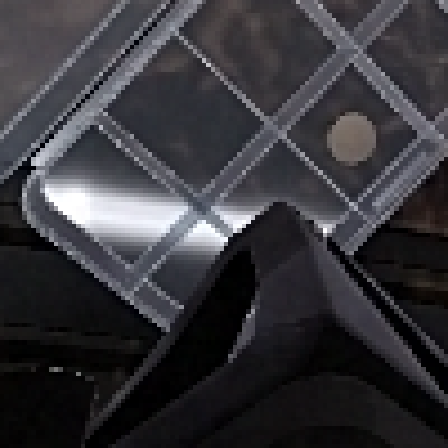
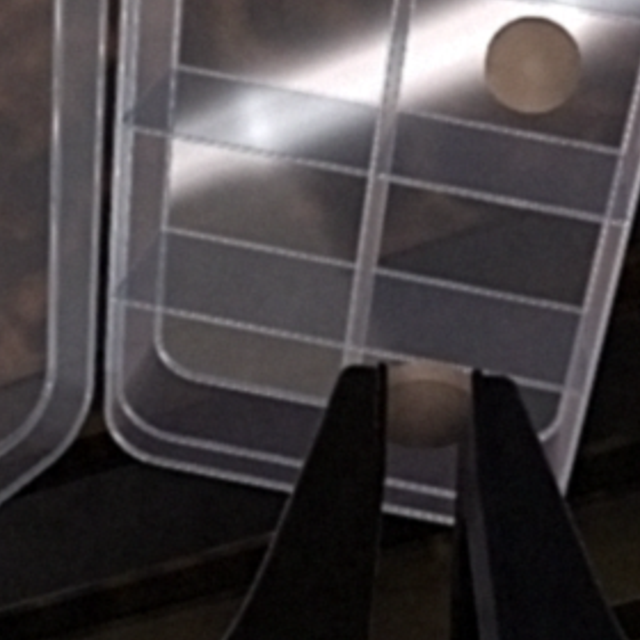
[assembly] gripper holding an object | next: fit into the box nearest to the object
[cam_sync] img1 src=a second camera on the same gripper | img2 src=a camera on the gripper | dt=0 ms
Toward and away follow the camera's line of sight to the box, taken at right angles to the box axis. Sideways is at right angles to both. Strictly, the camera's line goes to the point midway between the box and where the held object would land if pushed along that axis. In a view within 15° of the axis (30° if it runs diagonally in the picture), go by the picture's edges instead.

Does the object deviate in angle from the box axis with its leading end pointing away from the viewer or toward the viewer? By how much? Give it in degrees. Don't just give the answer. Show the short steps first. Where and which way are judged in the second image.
If it were straight, the object would be seen about 36° from end-on
It's seen about 51° from end-on
Its back end leans 51 - 36 = 15° away from the viewer, so its leading end points toward the viewer
So: 15 deg toward
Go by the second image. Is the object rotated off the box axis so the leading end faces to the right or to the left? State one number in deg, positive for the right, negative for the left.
-10
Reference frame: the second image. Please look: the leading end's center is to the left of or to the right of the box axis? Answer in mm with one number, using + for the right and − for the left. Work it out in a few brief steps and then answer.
Leading end at (424, 387), box at (481, 287)
Gap along the axis ≈ 22.1 mm
Pushed straight in, it lands at (449, 284)
Its miss has a component of 32.7 px to the left
Scale that way ≈ 8.17 px/mm
Offset = 32.7 / 8.17 = 4.0 mm
So: -4.0
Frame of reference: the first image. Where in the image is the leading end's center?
(293, 237)
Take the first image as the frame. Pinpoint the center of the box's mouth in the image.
(291, 222)
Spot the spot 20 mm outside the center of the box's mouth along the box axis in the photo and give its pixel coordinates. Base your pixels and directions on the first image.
(307, 246)
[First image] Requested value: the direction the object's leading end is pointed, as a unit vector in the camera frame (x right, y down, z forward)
[-0.14, -0.58, 0.81]
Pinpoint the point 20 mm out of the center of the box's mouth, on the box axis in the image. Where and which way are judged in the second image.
(463, 380)
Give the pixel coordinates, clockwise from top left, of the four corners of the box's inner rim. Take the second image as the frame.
(374, 178), (623, 225), (583, 390), (350, 344)
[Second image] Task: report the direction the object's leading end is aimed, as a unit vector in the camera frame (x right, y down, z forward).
[0.00, -0.69, 0.72]
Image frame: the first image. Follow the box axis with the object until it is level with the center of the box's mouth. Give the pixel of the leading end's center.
(277, 211)
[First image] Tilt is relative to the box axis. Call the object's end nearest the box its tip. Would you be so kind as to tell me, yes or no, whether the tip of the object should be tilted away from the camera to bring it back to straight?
Yes
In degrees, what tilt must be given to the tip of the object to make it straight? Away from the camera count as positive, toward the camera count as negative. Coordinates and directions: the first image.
+13°
